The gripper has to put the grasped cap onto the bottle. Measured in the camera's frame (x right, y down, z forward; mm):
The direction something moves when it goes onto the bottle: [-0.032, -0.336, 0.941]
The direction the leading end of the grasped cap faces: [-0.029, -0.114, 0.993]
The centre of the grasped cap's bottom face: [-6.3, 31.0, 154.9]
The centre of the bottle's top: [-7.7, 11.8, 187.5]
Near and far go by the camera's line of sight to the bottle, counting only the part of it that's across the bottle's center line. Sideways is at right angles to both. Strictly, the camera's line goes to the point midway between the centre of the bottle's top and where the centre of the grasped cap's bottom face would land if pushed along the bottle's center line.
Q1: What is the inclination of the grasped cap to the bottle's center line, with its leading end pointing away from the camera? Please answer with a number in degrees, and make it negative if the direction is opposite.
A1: 13.1
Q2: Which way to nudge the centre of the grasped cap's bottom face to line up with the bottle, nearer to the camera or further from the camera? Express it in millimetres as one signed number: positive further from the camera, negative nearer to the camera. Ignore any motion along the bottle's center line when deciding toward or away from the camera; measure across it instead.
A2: -7.2
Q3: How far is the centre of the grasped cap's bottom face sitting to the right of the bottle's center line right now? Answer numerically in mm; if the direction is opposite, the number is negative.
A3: 0.4
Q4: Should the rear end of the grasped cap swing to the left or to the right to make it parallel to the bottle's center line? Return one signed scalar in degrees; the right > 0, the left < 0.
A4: 0.5
